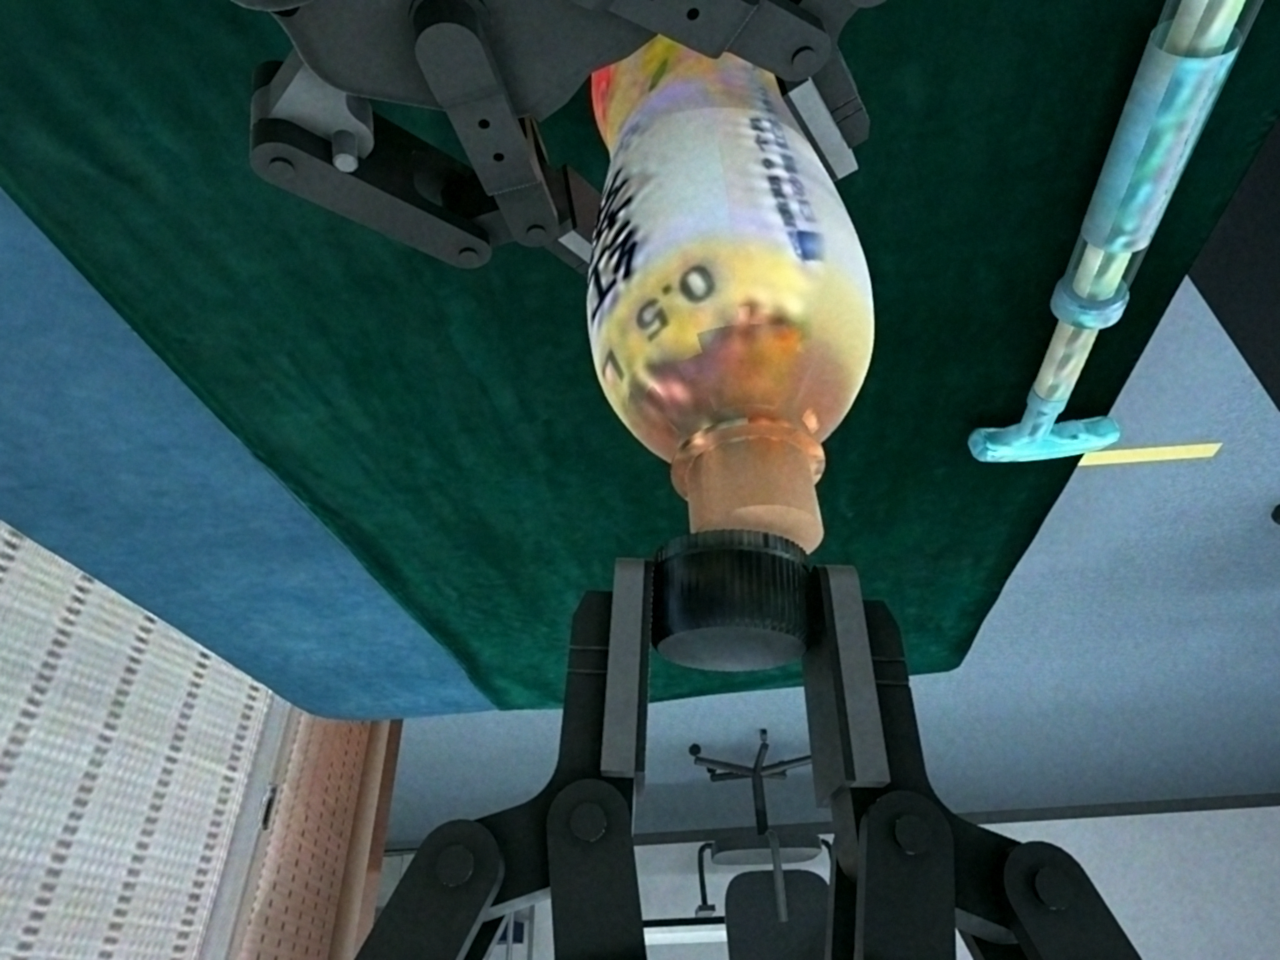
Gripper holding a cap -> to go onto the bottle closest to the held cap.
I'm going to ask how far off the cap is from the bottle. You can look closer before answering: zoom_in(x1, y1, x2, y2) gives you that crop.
zoom_in(560, 420, 930, 790)
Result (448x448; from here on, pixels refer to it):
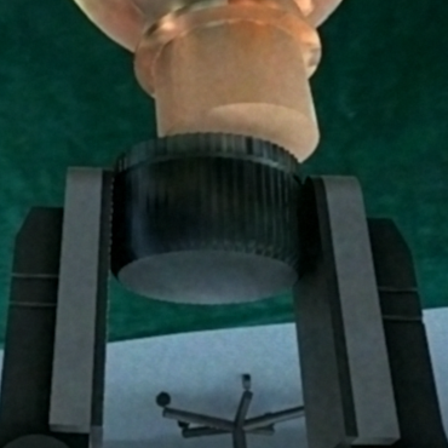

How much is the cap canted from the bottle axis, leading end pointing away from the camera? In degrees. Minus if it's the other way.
-4

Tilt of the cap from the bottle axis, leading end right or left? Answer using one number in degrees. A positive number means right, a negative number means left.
4

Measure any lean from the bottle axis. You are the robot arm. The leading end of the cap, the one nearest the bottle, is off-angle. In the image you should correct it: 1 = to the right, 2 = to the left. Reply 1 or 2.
2

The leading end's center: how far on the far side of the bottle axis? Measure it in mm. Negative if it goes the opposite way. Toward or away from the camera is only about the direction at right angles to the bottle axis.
2.9

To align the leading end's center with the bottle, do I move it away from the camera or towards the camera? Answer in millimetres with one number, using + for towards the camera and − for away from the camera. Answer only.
2.9

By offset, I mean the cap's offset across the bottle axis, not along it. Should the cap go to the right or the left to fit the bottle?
It should go to the right.

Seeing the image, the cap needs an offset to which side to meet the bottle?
The right

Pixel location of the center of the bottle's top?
(238, 146)

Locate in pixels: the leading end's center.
(204, 173)

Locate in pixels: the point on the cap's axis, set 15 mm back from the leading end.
(206, 266)

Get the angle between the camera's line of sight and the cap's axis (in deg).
67°

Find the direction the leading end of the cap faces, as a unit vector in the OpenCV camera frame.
[0.04, -0.87, 0.50]

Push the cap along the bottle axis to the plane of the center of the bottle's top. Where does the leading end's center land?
(202, 159)

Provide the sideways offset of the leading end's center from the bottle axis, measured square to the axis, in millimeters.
6.5 mm
